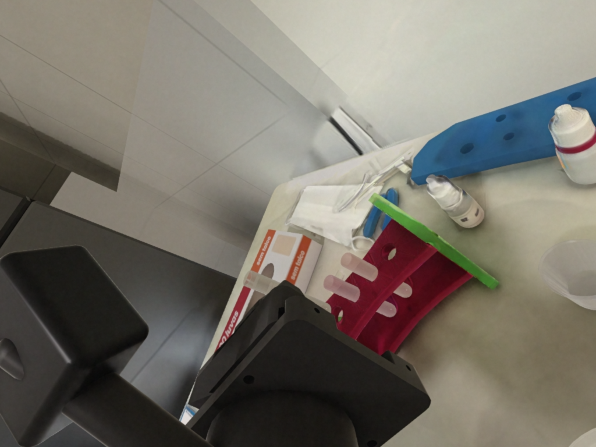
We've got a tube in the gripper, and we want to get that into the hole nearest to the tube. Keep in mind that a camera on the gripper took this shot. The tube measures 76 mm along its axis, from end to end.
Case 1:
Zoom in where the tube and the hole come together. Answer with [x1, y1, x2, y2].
[280, 250, 380, 350]
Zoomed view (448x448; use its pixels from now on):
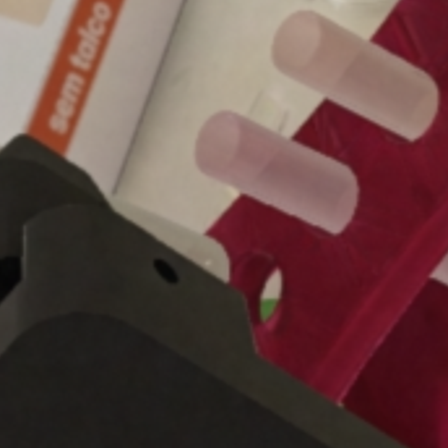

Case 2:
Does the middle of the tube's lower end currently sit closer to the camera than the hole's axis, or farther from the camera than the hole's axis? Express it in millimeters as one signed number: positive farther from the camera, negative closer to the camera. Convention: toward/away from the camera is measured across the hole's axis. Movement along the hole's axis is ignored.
5.7

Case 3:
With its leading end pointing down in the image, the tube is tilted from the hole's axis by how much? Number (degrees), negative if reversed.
1

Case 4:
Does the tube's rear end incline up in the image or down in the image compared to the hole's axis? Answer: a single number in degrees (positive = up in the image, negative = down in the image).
1

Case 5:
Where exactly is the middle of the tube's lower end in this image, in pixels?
(220, 277)

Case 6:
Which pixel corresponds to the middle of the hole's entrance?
(250, 288)

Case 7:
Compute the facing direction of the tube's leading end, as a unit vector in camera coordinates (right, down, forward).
[0.76, 0.44, 0.48]

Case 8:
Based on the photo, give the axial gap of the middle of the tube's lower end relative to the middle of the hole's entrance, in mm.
2.4

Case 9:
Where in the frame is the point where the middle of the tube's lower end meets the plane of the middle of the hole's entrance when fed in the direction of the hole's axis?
(229, 280)
